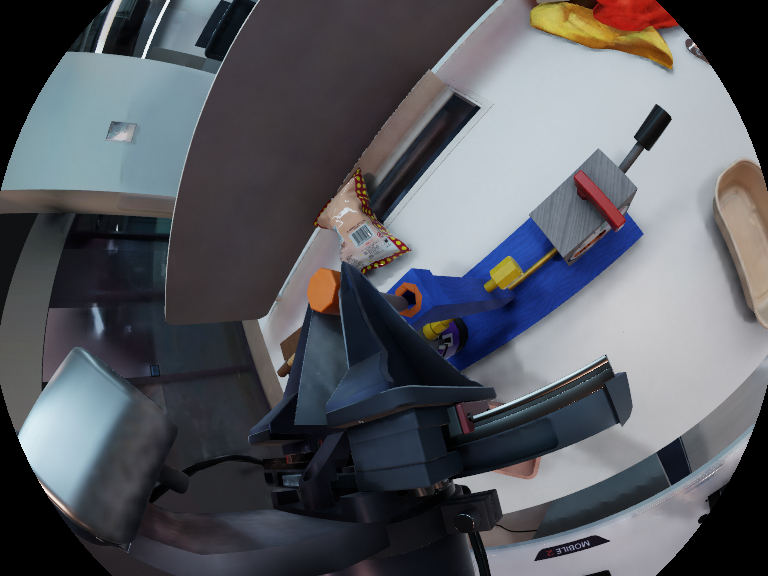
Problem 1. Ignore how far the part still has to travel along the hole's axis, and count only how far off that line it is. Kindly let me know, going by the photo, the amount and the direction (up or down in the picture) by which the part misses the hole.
Down, 3 mm
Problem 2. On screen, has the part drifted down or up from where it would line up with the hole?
Down
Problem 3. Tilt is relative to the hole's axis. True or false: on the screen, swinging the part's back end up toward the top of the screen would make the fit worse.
True
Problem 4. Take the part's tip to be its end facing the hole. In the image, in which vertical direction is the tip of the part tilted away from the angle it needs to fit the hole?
Down
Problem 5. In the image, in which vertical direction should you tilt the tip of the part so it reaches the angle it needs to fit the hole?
Up
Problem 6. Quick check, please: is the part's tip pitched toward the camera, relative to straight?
No
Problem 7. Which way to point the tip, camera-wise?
Toward the camera.
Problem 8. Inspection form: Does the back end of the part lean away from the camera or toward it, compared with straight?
The back end leans 4.9° toward the camera.
